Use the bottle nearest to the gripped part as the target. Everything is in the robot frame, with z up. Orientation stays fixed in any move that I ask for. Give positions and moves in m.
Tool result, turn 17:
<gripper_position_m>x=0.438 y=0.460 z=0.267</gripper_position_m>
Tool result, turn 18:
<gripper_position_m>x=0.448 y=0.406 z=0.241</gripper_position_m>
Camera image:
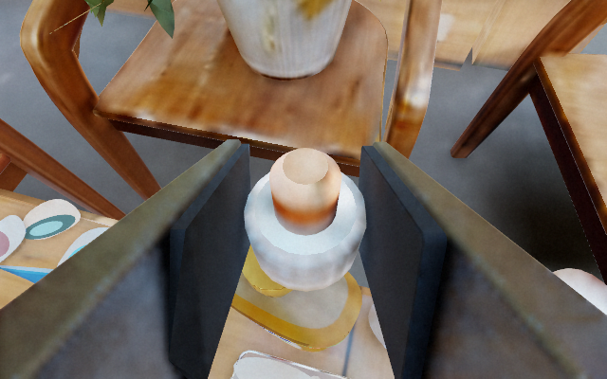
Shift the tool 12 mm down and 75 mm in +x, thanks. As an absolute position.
x=0.523 y=0.406 z=0.229
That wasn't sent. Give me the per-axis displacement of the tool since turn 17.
x=0.010 y=-0.054 z=-0.026
